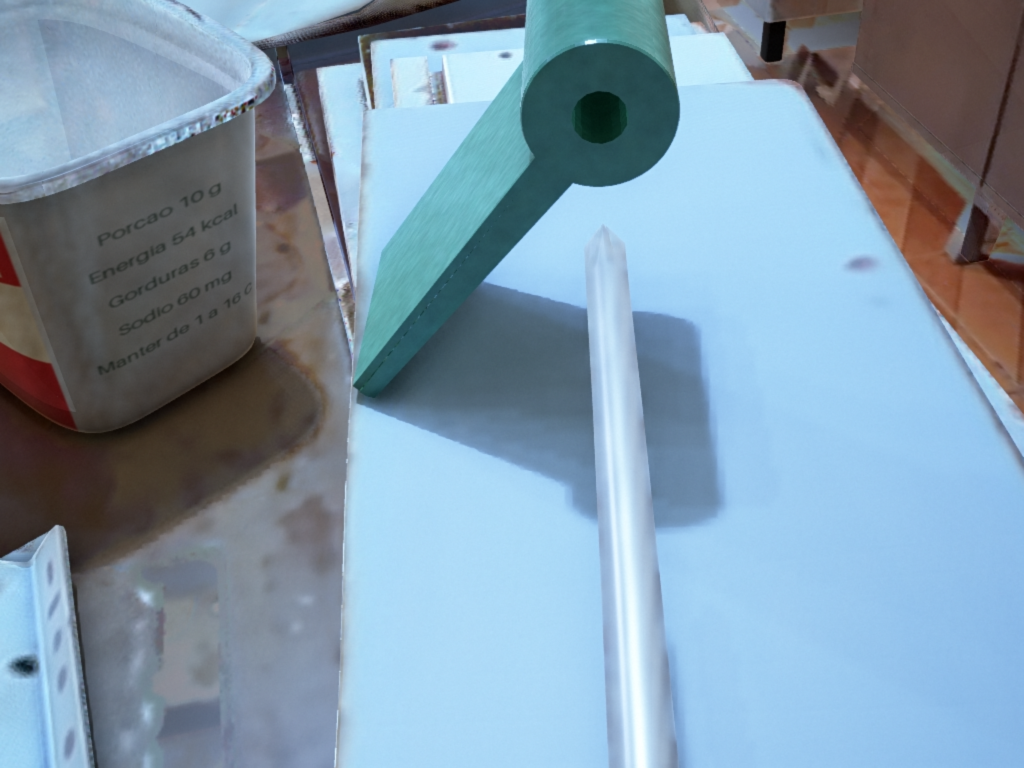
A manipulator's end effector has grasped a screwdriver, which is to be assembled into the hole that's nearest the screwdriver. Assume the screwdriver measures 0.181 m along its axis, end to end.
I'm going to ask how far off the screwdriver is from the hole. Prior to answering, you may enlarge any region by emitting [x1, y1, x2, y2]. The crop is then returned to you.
[500, 40, 860, 400]
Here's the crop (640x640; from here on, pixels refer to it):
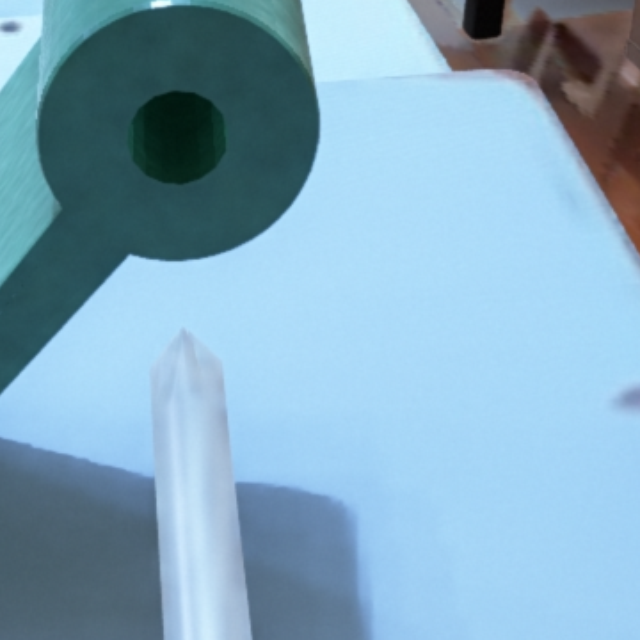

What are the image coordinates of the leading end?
(183, 331)

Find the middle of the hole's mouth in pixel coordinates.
(177, 138)

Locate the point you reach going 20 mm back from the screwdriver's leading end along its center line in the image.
(194, 491)

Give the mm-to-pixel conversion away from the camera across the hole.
12.0

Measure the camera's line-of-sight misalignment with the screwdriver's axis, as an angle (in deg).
29.2

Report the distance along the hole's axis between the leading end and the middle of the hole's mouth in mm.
22.6 mm

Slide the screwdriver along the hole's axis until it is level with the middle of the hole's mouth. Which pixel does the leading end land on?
(175, 176)

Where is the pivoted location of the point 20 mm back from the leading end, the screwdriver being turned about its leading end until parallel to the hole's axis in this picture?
(191, 503)

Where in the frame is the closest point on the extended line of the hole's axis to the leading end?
(185, 290)

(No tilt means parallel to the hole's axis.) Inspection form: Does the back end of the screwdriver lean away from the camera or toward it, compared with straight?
The back end leans 2.5° toward the camera.

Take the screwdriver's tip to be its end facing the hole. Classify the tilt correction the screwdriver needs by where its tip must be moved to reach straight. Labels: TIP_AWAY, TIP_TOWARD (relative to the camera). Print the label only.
TIP_TOWARD

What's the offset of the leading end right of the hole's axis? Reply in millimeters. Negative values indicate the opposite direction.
-0.3

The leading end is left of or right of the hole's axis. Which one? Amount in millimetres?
0.3 mm left

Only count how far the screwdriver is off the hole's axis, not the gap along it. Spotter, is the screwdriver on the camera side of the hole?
No

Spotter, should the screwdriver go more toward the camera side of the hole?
Yes

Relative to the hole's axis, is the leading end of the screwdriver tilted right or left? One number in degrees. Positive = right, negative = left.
-0.7

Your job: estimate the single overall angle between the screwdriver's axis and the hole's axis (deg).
2.6
